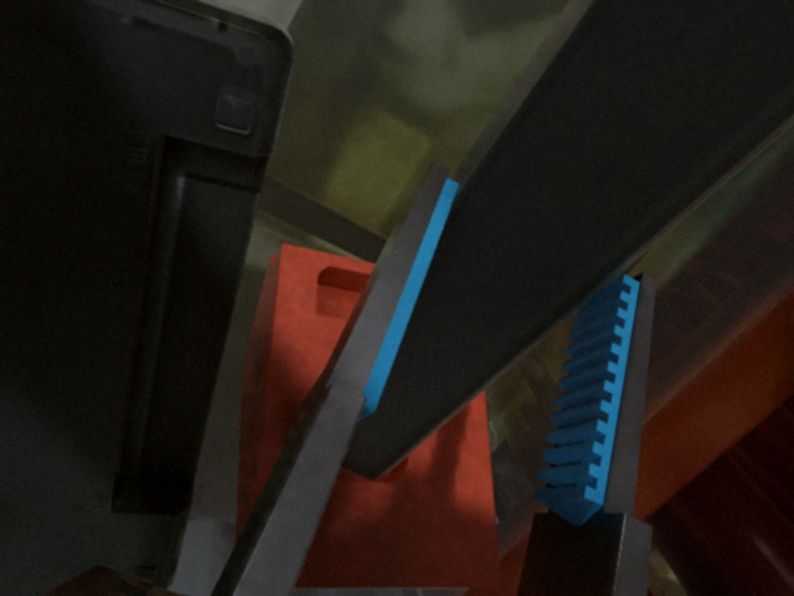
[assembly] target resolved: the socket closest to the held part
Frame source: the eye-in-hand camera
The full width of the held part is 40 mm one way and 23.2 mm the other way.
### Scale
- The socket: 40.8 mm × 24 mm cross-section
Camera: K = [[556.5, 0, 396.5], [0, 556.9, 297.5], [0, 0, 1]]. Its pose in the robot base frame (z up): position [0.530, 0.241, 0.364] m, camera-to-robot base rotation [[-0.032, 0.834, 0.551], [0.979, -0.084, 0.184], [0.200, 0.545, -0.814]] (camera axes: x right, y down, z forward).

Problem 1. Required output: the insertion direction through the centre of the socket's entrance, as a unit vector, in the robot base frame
[0.82, -0.27, -0.50]

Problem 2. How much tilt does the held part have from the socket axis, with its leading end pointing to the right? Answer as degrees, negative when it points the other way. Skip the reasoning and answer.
-1

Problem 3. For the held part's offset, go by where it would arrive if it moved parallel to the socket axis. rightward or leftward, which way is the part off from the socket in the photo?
leftward

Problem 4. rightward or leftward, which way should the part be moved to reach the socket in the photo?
rightward

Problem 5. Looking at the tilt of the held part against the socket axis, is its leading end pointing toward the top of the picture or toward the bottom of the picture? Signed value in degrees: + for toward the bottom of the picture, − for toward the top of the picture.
9

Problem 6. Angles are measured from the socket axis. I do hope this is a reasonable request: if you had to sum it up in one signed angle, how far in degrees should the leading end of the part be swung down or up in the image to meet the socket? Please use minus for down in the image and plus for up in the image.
+9°

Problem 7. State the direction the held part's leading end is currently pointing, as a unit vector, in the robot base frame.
[0.88, -0.32, -0.35]

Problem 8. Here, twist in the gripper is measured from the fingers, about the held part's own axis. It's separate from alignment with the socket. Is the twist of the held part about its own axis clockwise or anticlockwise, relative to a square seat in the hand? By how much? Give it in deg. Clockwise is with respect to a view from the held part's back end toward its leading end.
0°

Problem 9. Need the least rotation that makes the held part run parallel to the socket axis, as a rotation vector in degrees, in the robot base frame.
[4, 8, 1]

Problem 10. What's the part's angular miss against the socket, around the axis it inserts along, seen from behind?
19 degrees clockwise

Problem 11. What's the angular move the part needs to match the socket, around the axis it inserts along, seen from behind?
19 degrees counterclockwise

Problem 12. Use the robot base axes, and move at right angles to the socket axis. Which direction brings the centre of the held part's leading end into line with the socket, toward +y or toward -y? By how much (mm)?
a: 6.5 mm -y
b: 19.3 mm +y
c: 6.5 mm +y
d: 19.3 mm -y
c

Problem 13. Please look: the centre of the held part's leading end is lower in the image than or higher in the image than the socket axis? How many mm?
1.5 mm higher

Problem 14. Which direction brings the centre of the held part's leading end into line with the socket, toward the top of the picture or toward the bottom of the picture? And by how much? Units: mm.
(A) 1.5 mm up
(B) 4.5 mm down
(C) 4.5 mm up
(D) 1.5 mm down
D

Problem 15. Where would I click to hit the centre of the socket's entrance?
(358, 447)

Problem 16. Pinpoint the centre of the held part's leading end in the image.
(346, 437)

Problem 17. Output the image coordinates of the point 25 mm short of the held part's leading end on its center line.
(372, 408)

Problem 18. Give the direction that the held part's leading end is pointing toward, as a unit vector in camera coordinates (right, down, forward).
[-0.41, 0.57, 0.71]

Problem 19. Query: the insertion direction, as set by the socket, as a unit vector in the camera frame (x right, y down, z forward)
[-0.39, 0.44, 0.81]

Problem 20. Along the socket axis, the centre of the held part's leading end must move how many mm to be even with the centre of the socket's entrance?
6.8 mm

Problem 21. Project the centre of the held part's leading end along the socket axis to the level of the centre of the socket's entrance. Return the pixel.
(340, 441)
